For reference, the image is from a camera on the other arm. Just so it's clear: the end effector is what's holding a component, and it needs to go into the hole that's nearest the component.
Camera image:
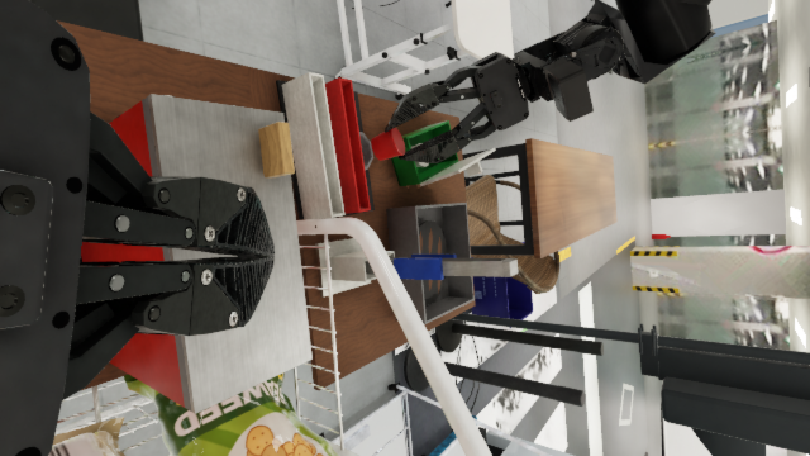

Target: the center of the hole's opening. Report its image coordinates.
(359, 150)
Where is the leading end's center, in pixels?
(377, 149)
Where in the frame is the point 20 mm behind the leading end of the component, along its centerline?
(389, 144)
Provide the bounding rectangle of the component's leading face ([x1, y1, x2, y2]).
[370, 138, 383, 160]
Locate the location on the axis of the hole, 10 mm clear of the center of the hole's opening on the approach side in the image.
(364, 149)
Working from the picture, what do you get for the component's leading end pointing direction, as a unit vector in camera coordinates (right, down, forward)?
[-0.89, 0.27, 0.37]
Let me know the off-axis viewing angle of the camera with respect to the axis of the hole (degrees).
46
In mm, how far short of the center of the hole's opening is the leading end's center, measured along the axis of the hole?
30.8 mm
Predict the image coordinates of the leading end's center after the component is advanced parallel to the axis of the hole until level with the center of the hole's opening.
(361, 153)
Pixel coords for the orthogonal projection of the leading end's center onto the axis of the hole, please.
(375, 147)
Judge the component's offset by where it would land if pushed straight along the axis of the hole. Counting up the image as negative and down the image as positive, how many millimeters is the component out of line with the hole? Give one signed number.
+3.5 mm
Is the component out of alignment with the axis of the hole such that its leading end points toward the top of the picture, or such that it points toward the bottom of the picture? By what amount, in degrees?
8° down
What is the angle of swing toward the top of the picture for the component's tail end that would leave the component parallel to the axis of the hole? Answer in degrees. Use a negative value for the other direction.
-8
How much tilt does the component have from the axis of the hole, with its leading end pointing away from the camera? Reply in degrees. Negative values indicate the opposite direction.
-19
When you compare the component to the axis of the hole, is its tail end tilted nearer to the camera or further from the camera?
Further
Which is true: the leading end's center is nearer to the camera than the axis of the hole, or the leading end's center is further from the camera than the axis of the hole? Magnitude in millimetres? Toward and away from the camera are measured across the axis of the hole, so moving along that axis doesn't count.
Hard to tell from this view: somewhere between 2.0 mm nearer and 9.0 mm further. I'd look again from closer, or from another side.
